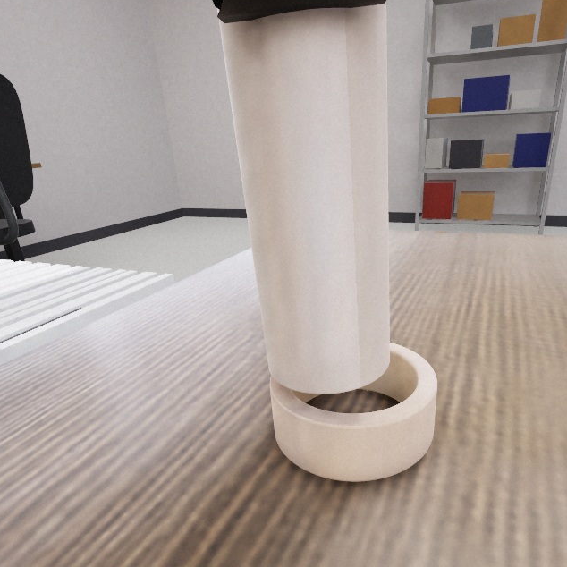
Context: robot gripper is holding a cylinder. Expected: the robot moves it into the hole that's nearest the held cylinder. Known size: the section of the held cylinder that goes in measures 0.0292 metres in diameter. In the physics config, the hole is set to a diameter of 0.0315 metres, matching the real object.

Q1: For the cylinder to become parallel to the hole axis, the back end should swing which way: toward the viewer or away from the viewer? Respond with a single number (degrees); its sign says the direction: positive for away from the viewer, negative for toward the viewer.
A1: 0
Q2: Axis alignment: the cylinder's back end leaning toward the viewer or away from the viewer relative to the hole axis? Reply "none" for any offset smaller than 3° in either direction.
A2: none
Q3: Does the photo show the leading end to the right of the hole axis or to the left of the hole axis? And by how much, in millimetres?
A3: Left, 5.6 mm
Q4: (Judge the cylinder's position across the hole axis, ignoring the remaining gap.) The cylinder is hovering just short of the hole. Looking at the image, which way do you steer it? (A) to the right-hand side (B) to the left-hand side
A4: A
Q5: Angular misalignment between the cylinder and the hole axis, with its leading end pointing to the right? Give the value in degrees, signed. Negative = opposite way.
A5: +2
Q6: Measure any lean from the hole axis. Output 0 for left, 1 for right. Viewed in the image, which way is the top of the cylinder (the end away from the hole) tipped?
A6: 0
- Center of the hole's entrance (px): (352,373)
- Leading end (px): (329,360)
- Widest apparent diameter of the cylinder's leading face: 121 px
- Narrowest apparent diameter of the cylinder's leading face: 60 px
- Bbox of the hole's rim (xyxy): [288, 343, 418, 412]
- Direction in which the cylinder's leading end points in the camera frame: [0.07, 0.92, 0.40]
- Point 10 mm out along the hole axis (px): (351,336)
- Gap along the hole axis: 3.7 mm
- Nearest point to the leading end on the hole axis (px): (352,359)
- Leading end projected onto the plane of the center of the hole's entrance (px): (329,373)
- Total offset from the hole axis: 5.6 mm
